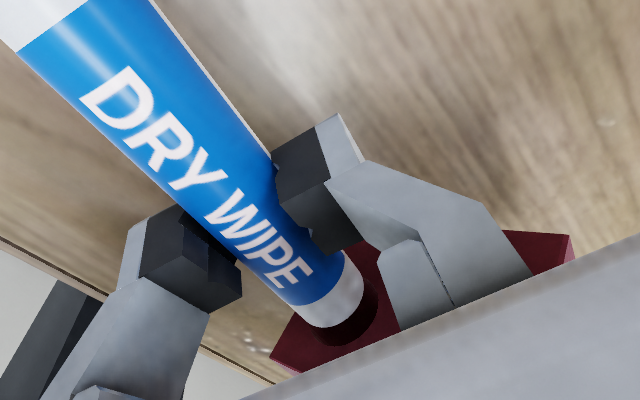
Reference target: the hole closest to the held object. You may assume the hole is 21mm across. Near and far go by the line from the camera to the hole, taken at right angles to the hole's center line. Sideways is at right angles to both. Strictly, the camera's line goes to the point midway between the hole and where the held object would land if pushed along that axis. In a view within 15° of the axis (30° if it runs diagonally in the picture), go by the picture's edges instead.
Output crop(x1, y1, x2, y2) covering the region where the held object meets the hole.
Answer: crop(110, 60, 450, 400)
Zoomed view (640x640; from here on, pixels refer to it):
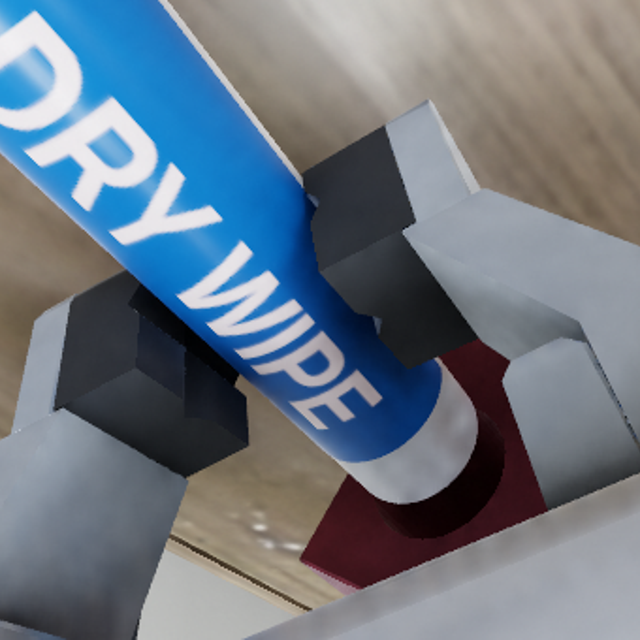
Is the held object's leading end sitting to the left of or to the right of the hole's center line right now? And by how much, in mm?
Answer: Right, 0.5 mm
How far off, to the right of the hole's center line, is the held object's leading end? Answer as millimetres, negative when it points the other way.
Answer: 0.5
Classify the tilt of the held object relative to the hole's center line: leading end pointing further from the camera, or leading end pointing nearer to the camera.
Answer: Further
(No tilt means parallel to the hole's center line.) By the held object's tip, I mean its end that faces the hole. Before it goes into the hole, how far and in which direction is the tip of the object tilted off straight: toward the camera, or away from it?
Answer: 4° away from the camera
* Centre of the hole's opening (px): [437, 468]
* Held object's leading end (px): [417, 440]
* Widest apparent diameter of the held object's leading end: 136 px
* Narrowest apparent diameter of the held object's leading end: 104 px
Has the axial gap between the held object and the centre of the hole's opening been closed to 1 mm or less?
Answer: No
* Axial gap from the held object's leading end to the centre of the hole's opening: 6.6 mm
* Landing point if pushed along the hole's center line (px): [439, 465]
